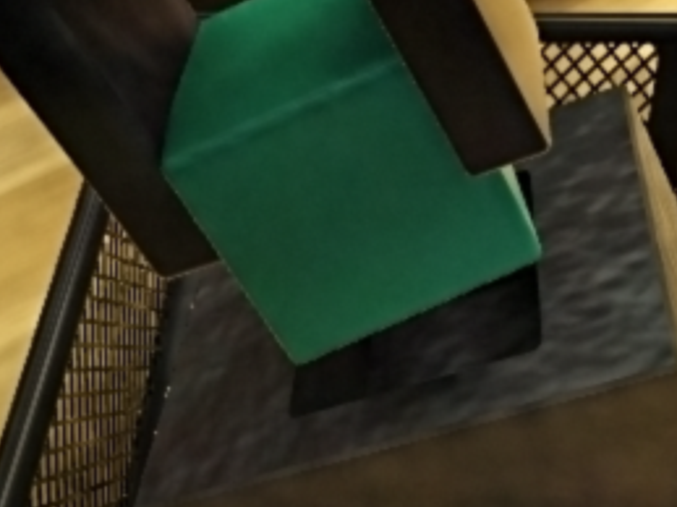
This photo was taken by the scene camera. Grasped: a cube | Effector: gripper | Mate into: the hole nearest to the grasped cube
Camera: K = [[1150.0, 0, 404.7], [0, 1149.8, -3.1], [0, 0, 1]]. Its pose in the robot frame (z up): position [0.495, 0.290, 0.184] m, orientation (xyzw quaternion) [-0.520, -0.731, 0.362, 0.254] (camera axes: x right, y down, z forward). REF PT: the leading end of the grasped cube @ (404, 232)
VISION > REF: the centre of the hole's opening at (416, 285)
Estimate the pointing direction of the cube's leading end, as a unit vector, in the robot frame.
[0.00, 0.44, -0.90]
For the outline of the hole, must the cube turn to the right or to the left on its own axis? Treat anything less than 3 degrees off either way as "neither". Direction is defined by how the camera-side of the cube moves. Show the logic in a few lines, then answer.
Across its leading end, its midline runs from (291, 283) to (519, 181)
Matched to the hole, that would run from (292, 268) to (522, 195)
So it's rolled about 10° to the right
=> Left
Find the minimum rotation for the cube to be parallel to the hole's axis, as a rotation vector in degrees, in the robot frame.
[0, 0, 0]
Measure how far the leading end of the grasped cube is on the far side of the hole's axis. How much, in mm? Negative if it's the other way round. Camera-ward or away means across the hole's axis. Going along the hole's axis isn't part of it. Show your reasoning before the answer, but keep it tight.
Leading end at (404, 232), hole at (416, 285)
Gap along the axis ≈ 9.2 mm
Pushed straight in, it lands at (441, 295)
Its miss has a component of 21.3 px nearer to the camera
Scale that way ≈ 6.06 px/mm
Offset = 21.3 / 6.06 = 3.5 mm
=> -3.5
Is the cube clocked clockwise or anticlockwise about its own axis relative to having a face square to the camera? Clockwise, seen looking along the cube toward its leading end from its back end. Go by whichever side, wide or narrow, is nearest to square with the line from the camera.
Clockwise
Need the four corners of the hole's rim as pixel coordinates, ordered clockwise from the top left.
(318, 236), (530, 167), (542, 348), (286, 420)
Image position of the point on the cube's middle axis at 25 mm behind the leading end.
(290, 39)
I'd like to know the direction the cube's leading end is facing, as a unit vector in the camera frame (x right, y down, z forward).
[0.42, 0.80, 0.44]
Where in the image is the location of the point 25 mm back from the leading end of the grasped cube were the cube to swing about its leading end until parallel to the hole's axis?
(290, 38)
